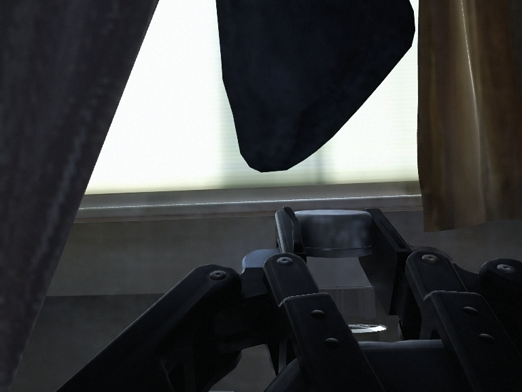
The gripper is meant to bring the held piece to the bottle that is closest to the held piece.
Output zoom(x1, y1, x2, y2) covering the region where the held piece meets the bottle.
zoom(270, 190, 440, 360)
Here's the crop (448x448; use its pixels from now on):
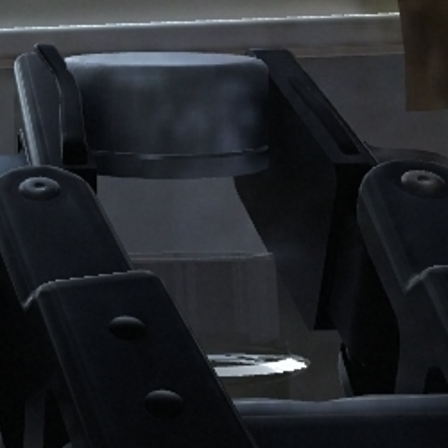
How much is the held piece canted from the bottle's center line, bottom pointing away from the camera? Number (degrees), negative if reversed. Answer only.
10
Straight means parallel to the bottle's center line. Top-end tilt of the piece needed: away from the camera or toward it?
The top end needs tilting 10° away from the camera.
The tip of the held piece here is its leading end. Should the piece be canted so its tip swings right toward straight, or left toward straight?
Right
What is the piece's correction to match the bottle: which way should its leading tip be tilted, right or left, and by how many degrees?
Right, 2 degrees
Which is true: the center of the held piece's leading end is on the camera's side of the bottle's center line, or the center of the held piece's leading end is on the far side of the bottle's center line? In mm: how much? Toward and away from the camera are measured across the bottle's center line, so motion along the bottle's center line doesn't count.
Hard to tell from this view: somewhere between 6.0 mm to the camera's side and 16.0 mm to the far side. A closer look or another angle would help.
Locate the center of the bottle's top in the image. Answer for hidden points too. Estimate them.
(183, 254)
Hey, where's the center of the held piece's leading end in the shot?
(160, 162)
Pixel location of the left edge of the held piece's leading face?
(55, 160)
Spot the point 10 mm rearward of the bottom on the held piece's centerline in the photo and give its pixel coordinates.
(160, 88)
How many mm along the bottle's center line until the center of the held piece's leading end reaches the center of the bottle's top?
12.1 mm
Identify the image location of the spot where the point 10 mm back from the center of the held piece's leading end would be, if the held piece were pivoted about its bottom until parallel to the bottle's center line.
(157, 88)
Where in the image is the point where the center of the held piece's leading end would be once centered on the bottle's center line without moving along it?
(179, 161)
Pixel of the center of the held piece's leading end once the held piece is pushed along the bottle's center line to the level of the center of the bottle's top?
(164, 253)
